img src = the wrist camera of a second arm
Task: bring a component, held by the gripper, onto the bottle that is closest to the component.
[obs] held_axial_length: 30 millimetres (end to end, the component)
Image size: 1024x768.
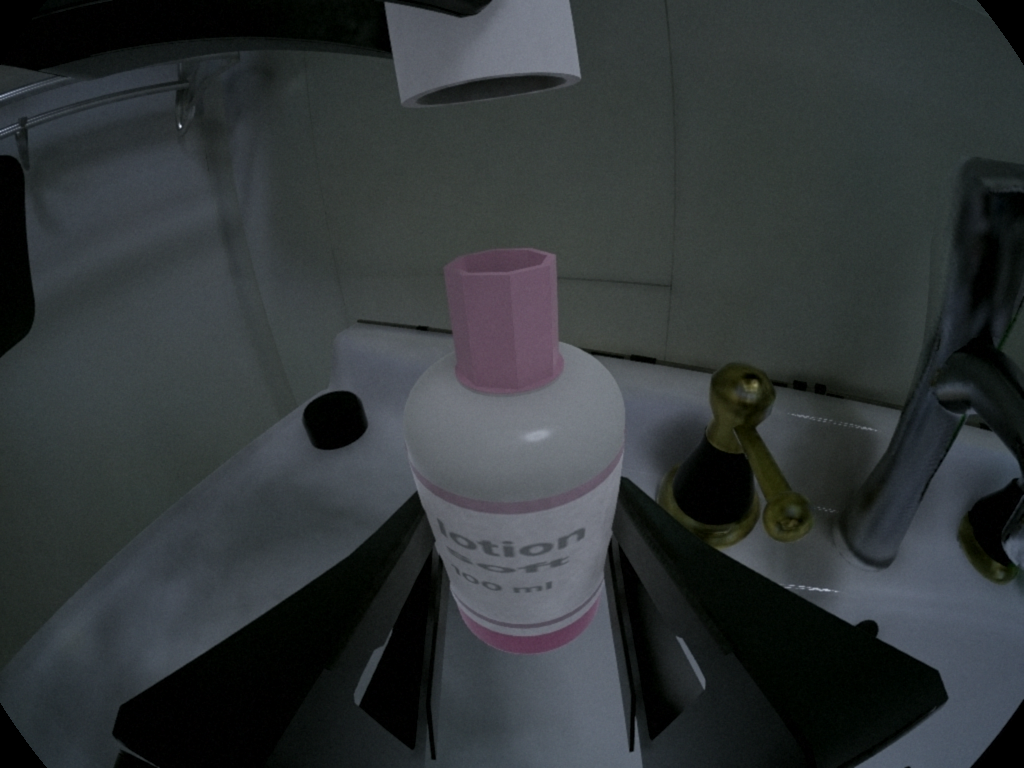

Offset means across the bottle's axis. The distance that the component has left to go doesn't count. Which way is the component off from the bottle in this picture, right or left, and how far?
Right, 0.9 mm
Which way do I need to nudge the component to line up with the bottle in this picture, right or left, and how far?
Left, 0.9 mm
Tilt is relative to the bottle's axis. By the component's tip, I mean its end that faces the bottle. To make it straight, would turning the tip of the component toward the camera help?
Yes
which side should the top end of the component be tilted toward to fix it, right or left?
right
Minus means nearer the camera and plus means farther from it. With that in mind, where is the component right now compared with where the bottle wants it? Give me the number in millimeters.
-8.5 mm
